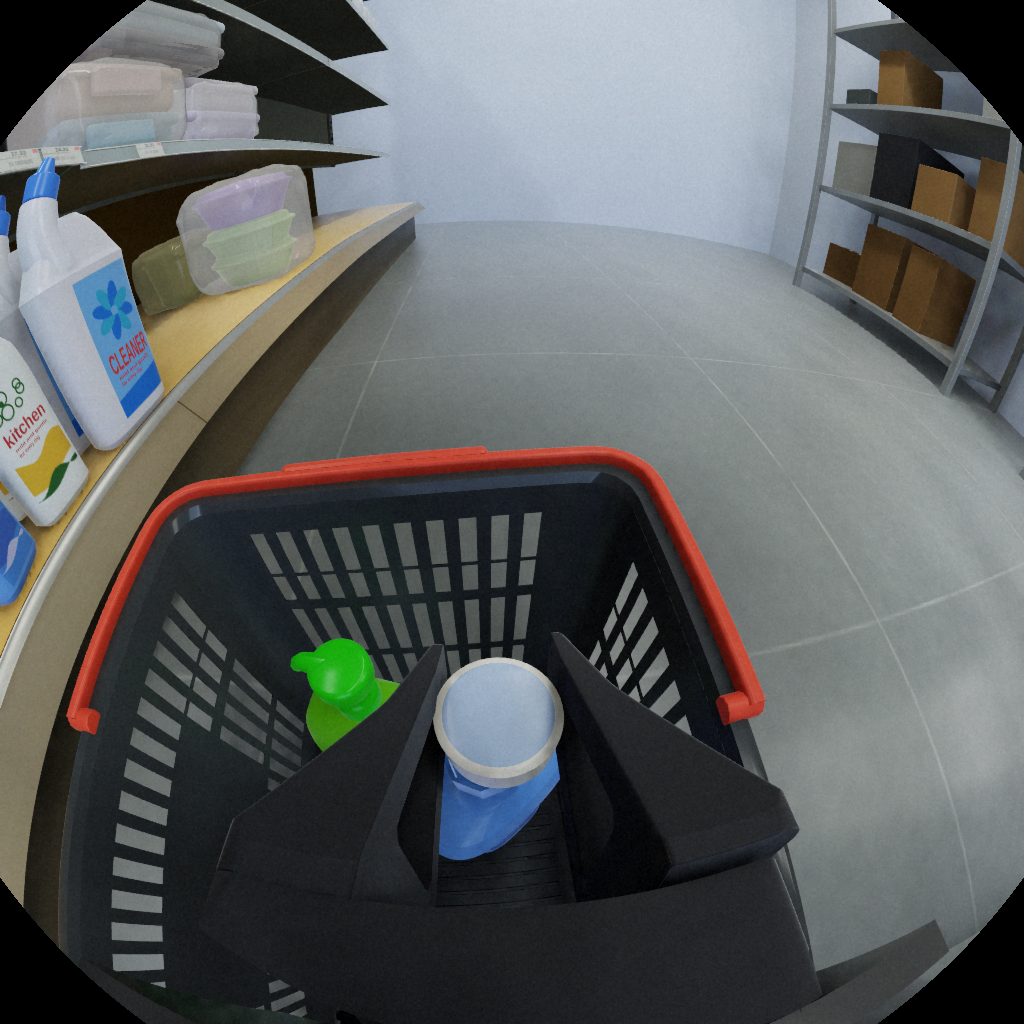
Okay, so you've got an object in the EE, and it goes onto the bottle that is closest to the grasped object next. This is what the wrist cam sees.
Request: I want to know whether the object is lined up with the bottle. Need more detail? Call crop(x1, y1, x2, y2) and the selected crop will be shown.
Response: crop(390, 640, 580, 830)
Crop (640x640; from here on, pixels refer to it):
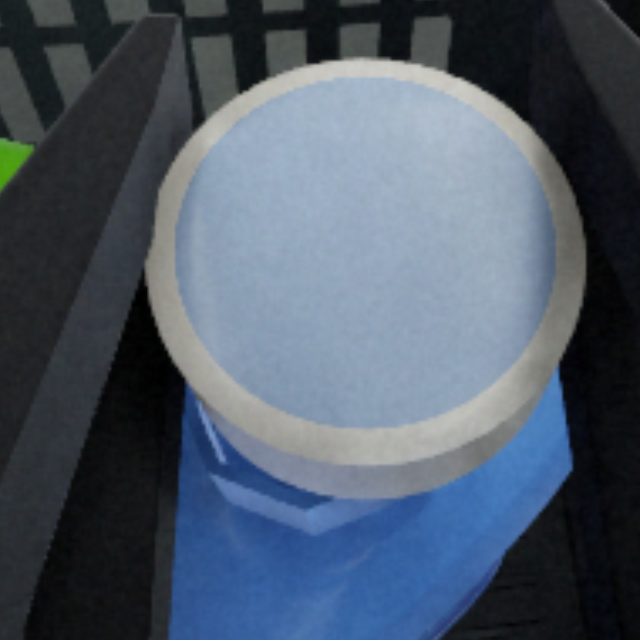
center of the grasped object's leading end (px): (368, 323)
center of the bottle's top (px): (304, 384)
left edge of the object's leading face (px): (182, 317)
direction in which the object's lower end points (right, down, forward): [-0.01, 0.69, 0.72]
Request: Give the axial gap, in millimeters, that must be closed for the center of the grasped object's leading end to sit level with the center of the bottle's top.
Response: Unclear from nearly end-on: about 17 to 32 mm. A look from the side would help.
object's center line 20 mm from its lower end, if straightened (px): (363, 245)
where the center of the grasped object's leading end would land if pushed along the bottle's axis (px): (372, 381)
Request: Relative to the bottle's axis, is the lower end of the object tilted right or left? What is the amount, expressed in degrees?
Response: 0°
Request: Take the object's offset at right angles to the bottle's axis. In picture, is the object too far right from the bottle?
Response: Yes
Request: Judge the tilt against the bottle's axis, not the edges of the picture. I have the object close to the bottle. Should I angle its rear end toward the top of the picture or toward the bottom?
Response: Top
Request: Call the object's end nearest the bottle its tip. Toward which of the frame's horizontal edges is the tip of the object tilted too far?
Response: Toward the top edge
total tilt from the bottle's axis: 2°
